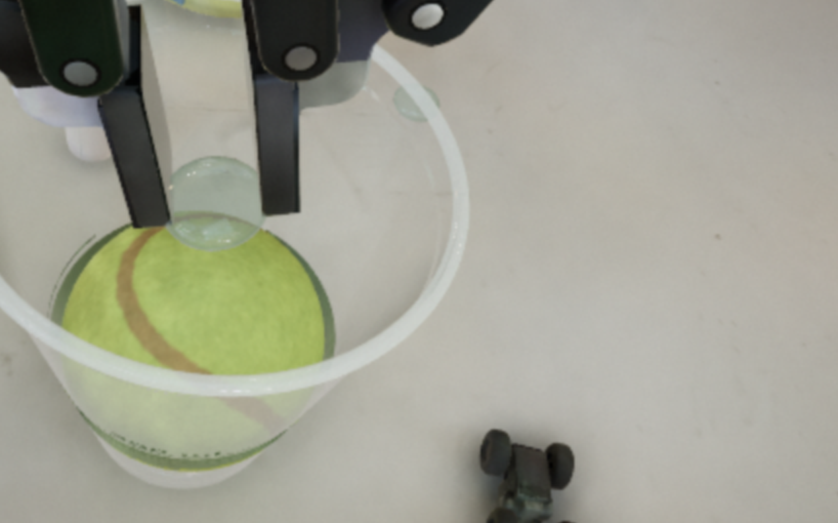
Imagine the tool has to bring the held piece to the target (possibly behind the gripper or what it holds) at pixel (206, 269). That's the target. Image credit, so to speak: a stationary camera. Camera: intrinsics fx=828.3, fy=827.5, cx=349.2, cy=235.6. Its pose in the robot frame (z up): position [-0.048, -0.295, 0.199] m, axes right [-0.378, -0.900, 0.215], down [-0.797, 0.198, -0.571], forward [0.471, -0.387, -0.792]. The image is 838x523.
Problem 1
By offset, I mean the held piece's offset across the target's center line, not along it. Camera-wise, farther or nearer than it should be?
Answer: Nearer
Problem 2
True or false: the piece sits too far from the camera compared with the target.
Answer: False
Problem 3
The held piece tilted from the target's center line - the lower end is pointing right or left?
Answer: right
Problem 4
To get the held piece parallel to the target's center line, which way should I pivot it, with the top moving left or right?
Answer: right
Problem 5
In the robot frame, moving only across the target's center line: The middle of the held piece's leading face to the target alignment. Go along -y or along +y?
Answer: -y
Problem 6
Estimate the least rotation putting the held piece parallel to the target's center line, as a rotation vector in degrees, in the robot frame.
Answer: [10, -1, 0]
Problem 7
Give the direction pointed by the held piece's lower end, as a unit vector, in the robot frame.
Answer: [-0.02, -0.18, -0.98]
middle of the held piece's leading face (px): [216, 211]
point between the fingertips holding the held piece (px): [213, 181]
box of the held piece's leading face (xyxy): [164, 170, 268, 255]
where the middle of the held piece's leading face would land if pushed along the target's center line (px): [205, 283]
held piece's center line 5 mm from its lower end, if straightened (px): [218, 195]
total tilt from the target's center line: 10°
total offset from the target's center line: 3.5 mm
